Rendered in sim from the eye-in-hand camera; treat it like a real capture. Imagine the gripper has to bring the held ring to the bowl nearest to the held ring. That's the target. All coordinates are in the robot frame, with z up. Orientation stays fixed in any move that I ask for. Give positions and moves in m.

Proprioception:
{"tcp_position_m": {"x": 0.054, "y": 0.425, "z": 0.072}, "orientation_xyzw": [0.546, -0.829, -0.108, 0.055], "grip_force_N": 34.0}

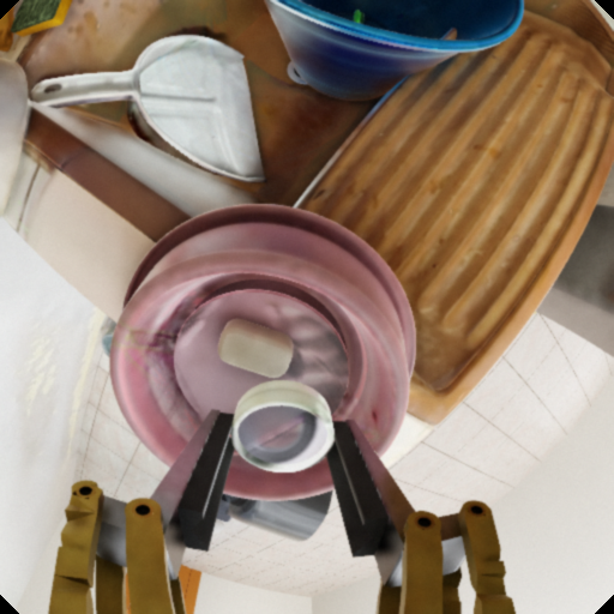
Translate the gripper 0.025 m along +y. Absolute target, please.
{"x": 0.054, "y": 0.450, "z": 0.072}
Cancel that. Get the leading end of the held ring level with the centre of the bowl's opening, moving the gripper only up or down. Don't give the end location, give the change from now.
{"x": 0.000, "y": 0.000, "z": -0.002}
